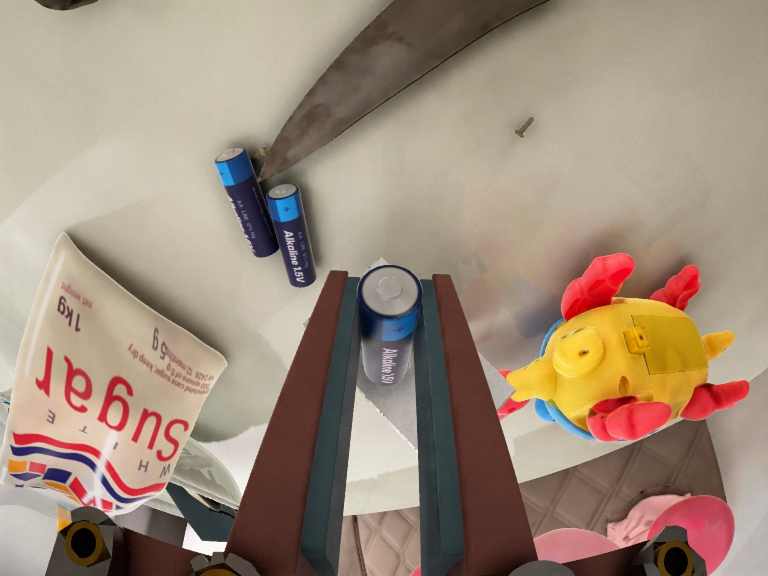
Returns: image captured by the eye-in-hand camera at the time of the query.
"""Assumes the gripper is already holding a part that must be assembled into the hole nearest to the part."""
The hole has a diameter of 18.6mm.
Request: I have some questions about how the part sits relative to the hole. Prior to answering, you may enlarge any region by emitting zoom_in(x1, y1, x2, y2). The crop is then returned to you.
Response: zoom_in(280, 280, 480, 480)
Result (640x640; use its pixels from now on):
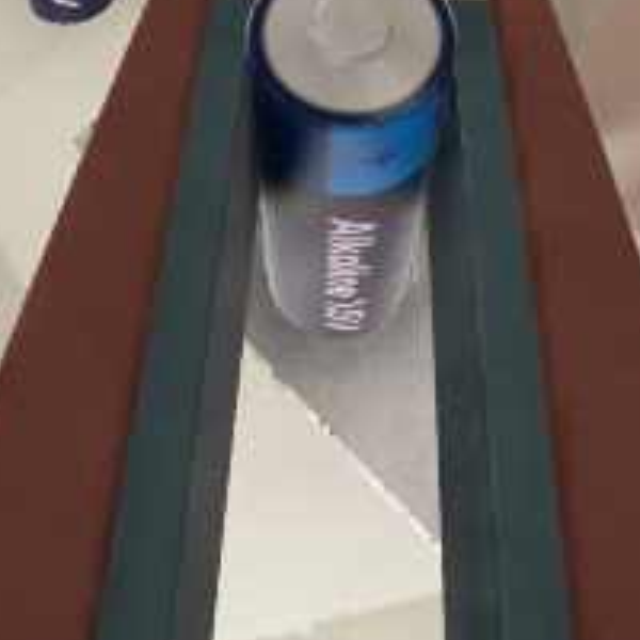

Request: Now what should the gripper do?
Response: Swing the part's tail end 10° down in the image, pivoting on its leading end. Shift the part 5.3 mm up in the image. Then push it straight in.
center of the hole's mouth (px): (344, 232)
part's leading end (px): (337, 275)
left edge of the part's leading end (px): (268, 275)
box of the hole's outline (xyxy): [256, 148, 431, 318]
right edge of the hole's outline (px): (431, 231)
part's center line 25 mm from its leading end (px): (343, 179)
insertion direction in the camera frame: [0.00, 0.36, 0.93]
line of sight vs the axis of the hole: 11°
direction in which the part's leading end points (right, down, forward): [-0.02, 0.52, 0.86]
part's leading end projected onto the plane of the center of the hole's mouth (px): (337, 280)
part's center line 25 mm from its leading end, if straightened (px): (338, 229)
